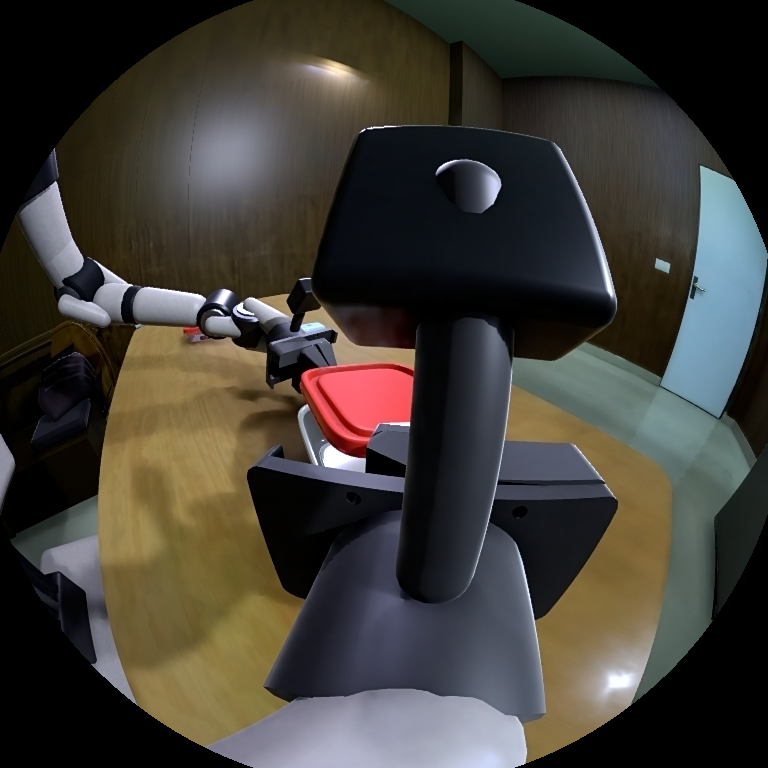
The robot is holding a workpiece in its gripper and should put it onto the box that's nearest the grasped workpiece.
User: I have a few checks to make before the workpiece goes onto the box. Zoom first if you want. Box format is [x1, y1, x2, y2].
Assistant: [210, 330, 530, 650]
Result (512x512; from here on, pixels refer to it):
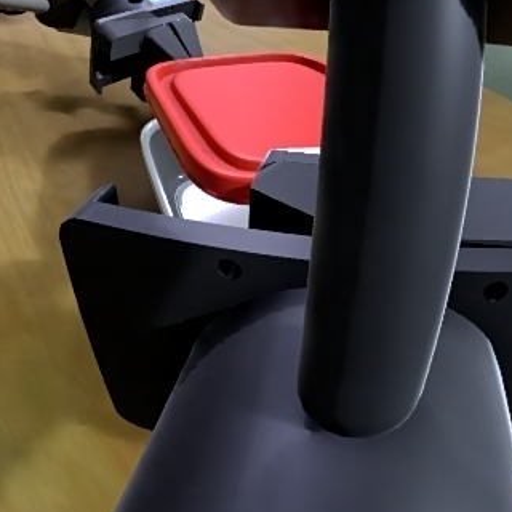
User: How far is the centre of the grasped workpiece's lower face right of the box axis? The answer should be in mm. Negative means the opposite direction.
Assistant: 7
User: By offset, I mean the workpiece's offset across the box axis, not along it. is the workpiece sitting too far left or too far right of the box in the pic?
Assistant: too far right
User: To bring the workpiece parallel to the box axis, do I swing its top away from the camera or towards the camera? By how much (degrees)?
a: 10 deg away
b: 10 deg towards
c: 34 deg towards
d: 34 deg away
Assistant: b
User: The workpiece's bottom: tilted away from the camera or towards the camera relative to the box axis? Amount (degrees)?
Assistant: Towards, 10 deg
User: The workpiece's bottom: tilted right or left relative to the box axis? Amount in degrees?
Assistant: Right, 1 deg
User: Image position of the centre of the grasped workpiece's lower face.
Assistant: (274, 110)
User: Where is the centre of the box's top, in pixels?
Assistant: (257, 169)
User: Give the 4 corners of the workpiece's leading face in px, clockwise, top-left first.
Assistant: (134, 75), (303, 60), (466, 154), (209, 220)
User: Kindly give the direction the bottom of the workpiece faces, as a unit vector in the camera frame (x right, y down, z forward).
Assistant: [-0.05, 0.94, 0.33]
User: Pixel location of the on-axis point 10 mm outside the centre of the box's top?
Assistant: (258, 156)
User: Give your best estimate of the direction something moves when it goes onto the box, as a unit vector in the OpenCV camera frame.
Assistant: [-0.06, 0.87, 0.49]
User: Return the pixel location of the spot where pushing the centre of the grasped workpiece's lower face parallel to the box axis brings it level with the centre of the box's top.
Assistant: (270, 169)
